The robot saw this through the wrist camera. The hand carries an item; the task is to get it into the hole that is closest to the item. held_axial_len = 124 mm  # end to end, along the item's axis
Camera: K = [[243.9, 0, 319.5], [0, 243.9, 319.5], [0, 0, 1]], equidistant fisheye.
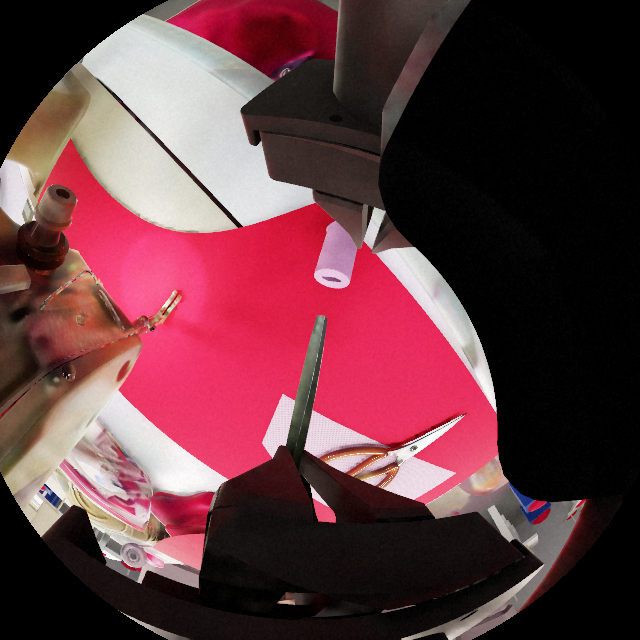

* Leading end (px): (322, 316)
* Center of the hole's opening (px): (331, 279)
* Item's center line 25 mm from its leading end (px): (314, 352)
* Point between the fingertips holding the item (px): (289, 457)
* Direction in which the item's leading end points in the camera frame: [0.17, -0.82, 0.54]
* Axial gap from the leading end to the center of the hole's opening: 23.7 mm
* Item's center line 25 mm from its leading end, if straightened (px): (312, 355)
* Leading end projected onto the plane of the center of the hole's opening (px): (331, 283)
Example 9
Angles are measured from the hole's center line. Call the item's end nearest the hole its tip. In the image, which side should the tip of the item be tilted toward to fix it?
Right
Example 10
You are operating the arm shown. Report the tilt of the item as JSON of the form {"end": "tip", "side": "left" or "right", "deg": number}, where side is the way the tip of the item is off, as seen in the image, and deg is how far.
{"end": "tip", "side": "left", "deg": 2.4}
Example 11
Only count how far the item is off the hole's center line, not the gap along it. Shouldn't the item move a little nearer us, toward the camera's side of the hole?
Yes
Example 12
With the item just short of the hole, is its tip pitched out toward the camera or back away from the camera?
Back away from the camera
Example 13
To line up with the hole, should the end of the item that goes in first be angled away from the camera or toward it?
toward
